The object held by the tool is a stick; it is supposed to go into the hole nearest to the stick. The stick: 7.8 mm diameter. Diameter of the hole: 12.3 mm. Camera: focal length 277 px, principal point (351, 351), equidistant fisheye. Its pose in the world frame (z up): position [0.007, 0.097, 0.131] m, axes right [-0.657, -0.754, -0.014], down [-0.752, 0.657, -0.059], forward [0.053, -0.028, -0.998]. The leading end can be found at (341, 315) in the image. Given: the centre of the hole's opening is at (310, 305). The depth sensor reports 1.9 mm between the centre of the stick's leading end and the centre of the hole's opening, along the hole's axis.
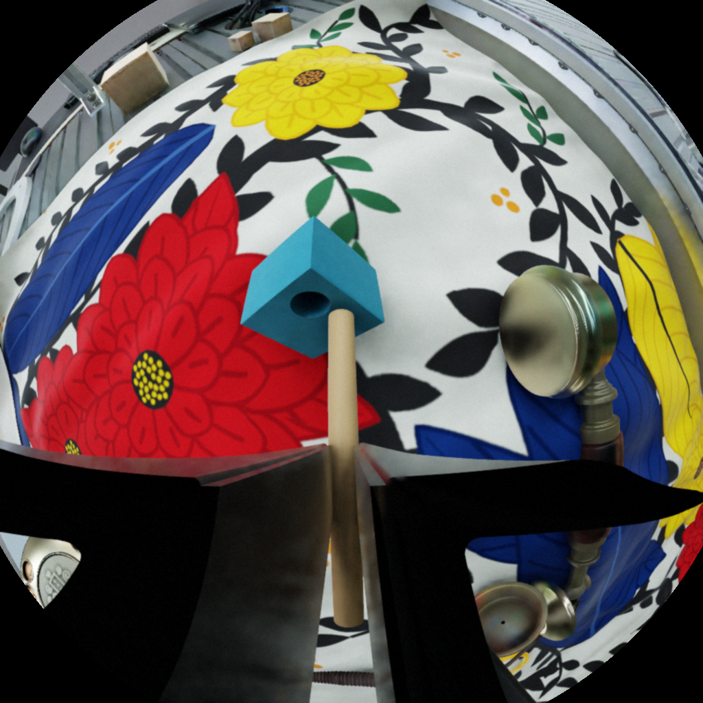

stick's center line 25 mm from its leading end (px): (342, 394)
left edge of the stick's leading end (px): (328, 314)
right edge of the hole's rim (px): (330, 305)
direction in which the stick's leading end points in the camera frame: [-0.03, -0.91, 0.42]
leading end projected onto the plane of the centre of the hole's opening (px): (340, 310)
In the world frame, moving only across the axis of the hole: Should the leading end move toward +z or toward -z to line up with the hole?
+z
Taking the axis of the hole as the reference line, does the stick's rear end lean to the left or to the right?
left
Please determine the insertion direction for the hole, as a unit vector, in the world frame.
[0.71, -0.53, -0.46]
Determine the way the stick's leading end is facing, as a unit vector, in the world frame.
[0.72, -0.59, -0.37]
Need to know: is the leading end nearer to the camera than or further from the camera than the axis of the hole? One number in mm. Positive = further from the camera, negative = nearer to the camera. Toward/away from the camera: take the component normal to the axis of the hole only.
2.7
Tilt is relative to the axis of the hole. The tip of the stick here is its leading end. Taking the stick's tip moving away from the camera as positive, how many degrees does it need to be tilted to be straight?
6°
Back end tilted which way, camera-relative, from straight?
Away from the camera.
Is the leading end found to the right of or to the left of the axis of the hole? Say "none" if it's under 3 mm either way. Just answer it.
right
